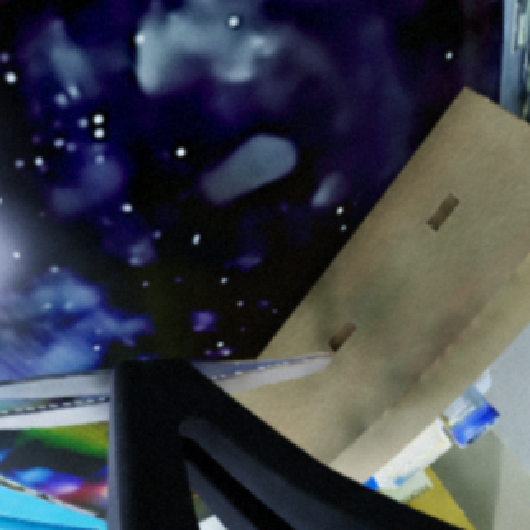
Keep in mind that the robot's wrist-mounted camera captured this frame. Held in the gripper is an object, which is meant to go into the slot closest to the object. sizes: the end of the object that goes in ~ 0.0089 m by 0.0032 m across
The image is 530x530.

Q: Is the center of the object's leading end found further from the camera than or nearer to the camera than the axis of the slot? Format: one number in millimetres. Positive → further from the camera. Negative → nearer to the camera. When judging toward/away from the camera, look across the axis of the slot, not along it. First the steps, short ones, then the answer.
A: Leading end at [324, 361], slot at [342, 336]
Gap along the axis ≈ 2.5 mm
Pushed straight in, it lands at [330, 362]
Its miss has a component of 9.2 px further from the camera
Scale that way ≈ 2.96 px/mm
Offset = 9.2 / 2.96 = 3.1 mm
Final answer: +3.1

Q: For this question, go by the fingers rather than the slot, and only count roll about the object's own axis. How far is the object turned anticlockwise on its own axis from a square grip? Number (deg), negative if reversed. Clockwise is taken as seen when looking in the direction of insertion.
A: -6

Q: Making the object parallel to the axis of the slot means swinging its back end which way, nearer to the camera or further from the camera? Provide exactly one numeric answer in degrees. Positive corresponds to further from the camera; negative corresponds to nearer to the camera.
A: +1

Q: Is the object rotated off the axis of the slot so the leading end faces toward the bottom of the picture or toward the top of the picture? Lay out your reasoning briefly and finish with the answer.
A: Leading end at [324, 361]
50 mm back along its center line: [154, 389]
If it were straight, that would be at [152, 347]
The difference has a component of 41.2 px toward the bottom of the picture
At about 5.24 px/mm, that's 41.2 / 5.24 = 7.9 mm
Its back end leans asin(7.9 / 50) = 9° that way, so its leading end points toward the top of the picture
Final answer: Up

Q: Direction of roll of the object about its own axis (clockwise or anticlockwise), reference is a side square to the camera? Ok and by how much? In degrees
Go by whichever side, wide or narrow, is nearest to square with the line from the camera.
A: Anticlockwise, 25 deg
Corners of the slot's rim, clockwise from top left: [349, 318], [356, 328], [335, 353], [327, 343]
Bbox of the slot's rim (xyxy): [327, 318, 356, 353]
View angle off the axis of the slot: 38 deg
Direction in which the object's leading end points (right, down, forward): [0.67, 0.06, 0.74]
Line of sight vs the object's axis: 40 deg
